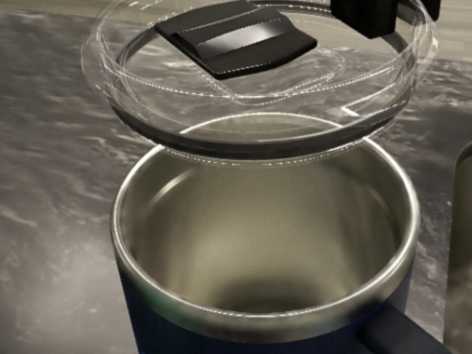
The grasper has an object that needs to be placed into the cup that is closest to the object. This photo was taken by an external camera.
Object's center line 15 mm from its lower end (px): [259, 27]
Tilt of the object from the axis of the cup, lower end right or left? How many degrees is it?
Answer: Right, 1 degree
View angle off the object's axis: 61 degrees
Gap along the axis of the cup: 33.7 mm
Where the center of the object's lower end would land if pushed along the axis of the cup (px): [264, 173]
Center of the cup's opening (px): [264, 194]
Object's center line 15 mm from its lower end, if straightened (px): [260, 27]
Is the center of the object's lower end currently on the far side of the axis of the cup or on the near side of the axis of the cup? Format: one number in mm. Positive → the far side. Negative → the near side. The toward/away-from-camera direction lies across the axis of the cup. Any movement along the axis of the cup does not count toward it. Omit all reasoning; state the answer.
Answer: 9.2
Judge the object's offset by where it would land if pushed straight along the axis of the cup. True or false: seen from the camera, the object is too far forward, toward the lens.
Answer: False
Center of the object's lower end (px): [262, 78]
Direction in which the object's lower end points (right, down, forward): [0.04, 0.82, 0.57]
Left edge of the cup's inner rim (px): [121, 198]
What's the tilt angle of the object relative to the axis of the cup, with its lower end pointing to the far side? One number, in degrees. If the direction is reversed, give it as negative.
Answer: -1
